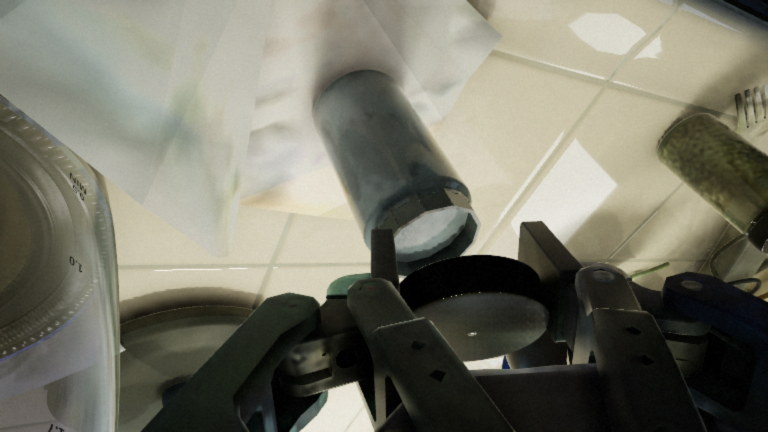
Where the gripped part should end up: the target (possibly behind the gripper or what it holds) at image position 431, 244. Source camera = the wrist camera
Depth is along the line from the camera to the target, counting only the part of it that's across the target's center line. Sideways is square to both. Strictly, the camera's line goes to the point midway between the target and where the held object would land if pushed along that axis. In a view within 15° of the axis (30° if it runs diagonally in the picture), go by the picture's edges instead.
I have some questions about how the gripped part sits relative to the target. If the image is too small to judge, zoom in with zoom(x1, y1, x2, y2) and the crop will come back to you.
zoom(240, 82, 590, 432)
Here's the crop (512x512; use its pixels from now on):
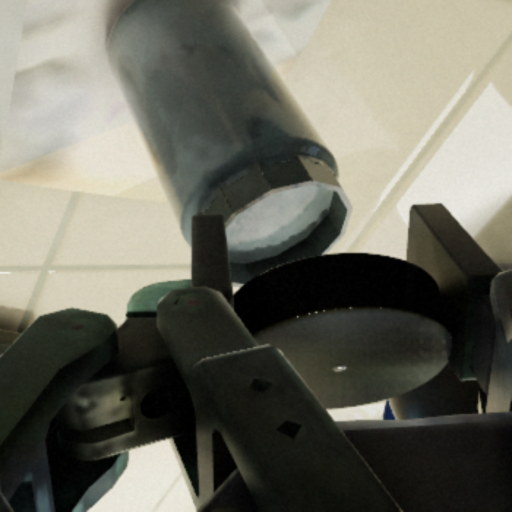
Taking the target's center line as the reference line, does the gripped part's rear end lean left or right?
Left
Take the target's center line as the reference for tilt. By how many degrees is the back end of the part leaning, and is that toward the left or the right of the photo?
17.6°, toward the left.
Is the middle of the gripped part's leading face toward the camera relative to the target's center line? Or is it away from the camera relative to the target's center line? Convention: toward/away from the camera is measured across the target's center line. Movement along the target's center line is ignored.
Toward
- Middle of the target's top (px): (280, 237)
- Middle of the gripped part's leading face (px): (330, 311)
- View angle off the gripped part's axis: 61.6°
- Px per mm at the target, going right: 4.2
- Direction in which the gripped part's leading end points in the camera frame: [-0.04, -0.79, 0.62]
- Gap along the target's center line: 0.0284 m
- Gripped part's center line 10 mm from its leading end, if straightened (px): (352, 352)
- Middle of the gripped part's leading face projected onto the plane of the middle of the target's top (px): (274, 212)
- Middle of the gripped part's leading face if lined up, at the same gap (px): (333, 335)
